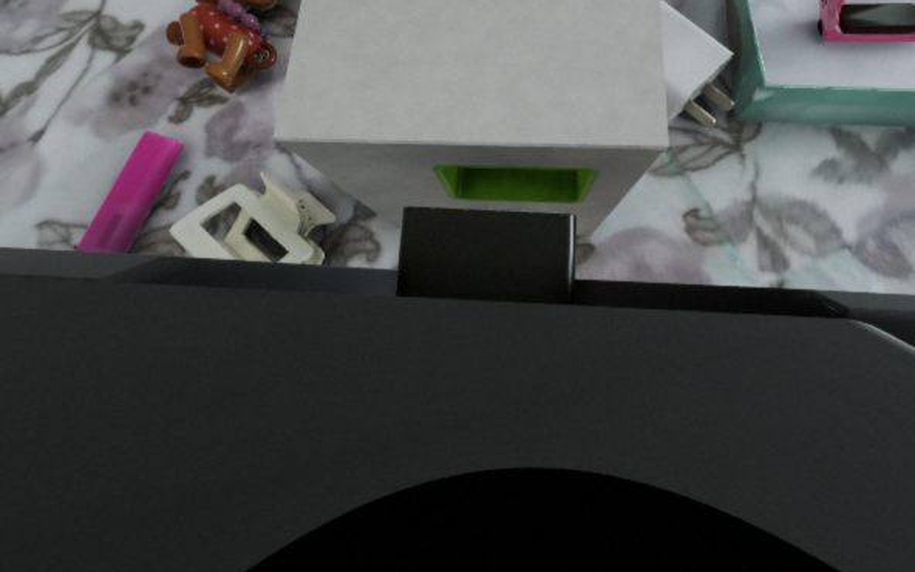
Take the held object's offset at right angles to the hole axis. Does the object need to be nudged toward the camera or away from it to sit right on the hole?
Away from it
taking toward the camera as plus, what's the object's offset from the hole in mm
+17.0 mm
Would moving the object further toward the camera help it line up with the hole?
No
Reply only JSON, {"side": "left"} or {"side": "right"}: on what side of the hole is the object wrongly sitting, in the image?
{"side": "left"}
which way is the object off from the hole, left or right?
left
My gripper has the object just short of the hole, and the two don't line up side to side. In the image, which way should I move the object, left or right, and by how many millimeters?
Right, 6.7 mm
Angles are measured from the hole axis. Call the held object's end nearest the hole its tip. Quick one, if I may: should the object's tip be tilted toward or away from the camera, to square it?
Away
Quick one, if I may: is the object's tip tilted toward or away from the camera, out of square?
Toward
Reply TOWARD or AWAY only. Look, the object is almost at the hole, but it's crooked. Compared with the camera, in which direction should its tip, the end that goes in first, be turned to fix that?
AWAY
